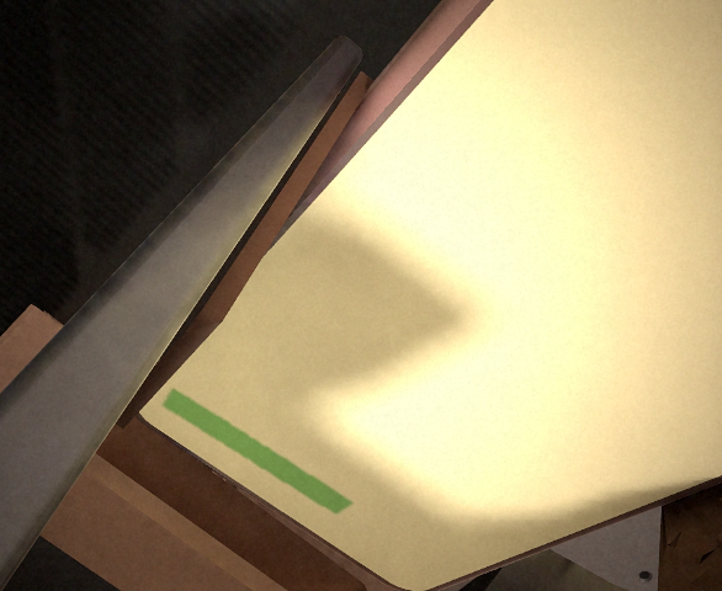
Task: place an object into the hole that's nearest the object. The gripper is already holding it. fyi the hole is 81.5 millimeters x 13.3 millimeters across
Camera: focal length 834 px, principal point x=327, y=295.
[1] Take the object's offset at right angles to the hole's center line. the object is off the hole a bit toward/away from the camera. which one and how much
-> away, 5.4 mm

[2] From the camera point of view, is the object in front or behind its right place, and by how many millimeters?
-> Behind, 5.4 mm

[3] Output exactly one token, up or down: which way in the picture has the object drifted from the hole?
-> down

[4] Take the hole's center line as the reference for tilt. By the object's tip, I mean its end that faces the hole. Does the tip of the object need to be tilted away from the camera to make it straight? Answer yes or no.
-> no

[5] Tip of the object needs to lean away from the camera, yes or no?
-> No
